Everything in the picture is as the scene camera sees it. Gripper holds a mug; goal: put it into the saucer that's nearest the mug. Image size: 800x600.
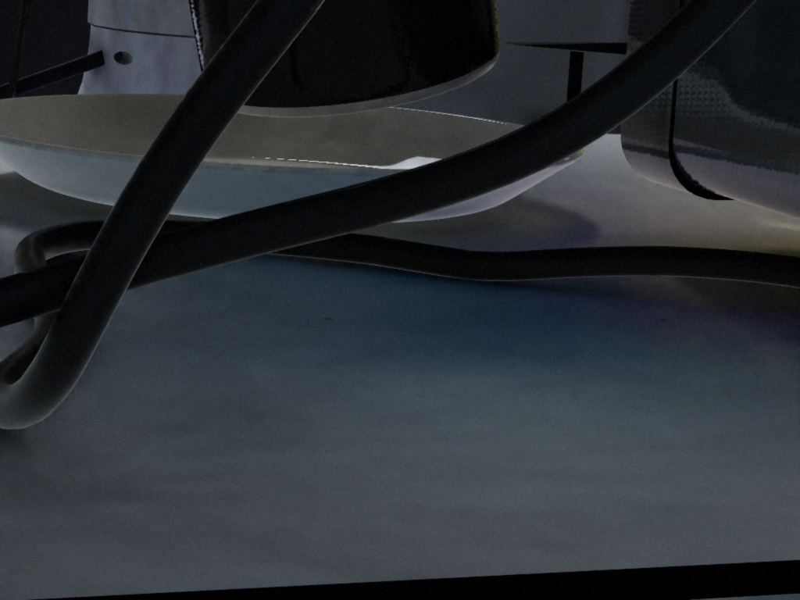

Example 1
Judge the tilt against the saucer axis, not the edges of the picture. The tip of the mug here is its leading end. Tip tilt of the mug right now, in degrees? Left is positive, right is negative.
-11°
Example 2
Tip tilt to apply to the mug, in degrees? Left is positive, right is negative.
+11°
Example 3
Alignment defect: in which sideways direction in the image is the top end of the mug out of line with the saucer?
Left
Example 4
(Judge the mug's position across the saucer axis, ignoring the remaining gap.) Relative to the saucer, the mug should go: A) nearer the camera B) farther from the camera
B
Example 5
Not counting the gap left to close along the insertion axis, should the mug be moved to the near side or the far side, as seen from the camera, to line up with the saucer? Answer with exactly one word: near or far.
far
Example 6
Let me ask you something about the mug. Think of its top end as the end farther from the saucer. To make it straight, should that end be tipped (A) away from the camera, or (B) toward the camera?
A
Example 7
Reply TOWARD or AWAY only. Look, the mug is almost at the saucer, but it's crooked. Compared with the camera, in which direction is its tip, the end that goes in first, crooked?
AWAY
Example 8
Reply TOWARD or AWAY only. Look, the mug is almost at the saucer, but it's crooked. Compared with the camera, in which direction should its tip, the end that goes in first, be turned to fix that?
TOWARD
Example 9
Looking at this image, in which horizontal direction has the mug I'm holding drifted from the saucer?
To the right.
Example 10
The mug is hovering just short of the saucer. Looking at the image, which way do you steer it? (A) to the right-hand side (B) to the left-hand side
B
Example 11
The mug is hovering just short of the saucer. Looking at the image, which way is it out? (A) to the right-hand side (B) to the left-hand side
A
